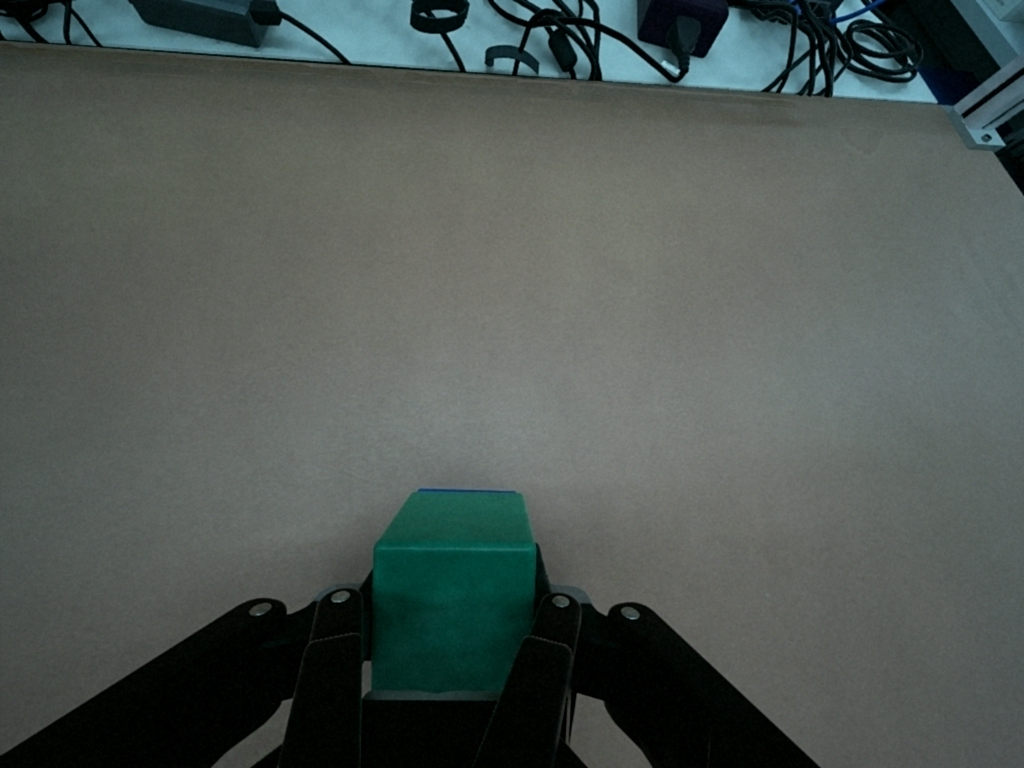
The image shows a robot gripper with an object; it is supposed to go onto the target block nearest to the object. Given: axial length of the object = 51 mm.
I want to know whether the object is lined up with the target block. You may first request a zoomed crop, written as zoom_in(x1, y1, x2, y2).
zoom_in(360, 430, 600, 670)
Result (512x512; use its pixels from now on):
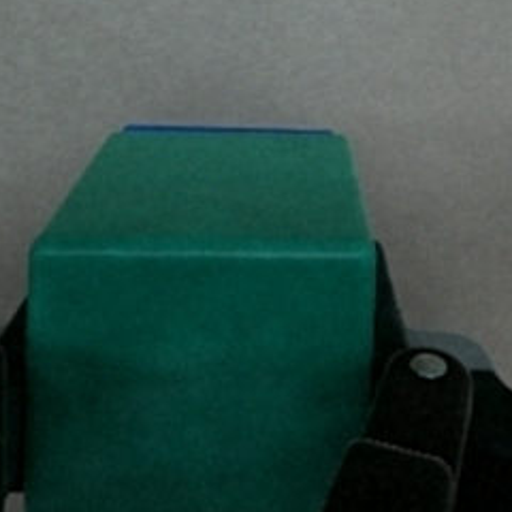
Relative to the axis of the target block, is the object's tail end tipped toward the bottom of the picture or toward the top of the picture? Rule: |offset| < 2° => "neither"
down
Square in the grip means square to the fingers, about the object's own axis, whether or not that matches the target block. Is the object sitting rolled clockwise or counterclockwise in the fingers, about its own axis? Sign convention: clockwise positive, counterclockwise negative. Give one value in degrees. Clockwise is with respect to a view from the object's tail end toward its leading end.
-1
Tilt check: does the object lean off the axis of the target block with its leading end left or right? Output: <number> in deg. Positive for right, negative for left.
6
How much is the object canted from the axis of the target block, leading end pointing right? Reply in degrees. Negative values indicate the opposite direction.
6
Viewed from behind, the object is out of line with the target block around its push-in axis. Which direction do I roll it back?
Clockwise
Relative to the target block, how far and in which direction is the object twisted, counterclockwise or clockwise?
It's twisted 2° counterclockwise.
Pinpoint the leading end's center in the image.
(226, 249)
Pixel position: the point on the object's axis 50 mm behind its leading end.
(199, 415)
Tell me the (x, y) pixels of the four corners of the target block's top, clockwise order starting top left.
(120, 125), (337, 131), (333, 363), (96, 367)
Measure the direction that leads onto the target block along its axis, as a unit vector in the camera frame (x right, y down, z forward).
[-0.16, 0.30, 0.94]
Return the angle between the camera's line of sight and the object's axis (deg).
26°
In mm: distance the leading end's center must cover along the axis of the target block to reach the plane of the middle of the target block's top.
Unclear when looking along the axis: about 0 to 17 mm. A side view would settle it.
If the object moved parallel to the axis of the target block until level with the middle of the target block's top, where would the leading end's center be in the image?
(224, 242)
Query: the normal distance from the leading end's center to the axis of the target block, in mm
0 mm
